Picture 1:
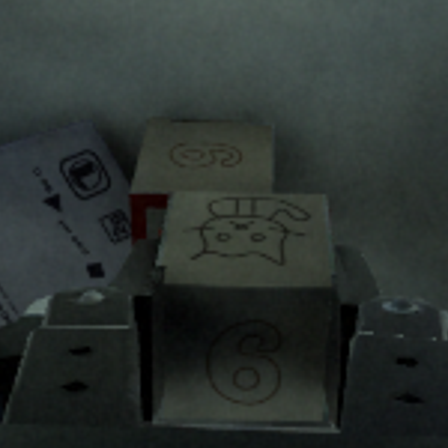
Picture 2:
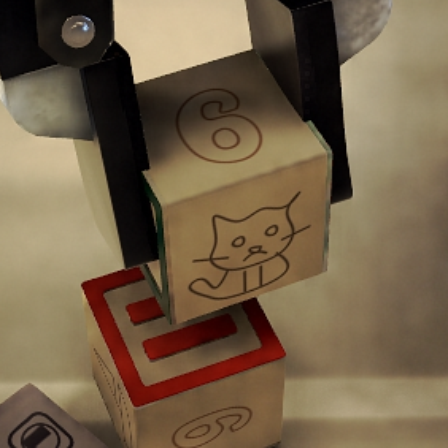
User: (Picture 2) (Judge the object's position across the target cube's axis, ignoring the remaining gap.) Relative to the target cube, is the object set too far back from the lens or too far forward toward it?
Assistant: Too far back from the lens, 9.9 mm.
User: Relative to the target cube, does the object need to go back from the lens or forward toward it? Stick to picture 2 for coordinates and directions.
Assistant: Forward toward the lens, 9.9 mm.
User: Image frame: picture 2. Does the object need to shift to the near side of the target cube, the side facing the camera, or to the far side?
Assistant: near
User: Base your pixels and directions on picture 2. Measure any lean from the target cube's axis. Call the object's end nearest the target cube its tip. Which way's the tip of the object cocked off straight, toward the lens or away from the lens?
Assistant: Toward
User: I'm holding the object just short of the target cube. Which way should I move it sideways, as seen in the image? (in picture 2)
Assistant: Left.
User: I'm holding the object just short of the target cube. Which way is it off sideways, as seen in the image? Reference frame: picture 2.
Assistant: Right.
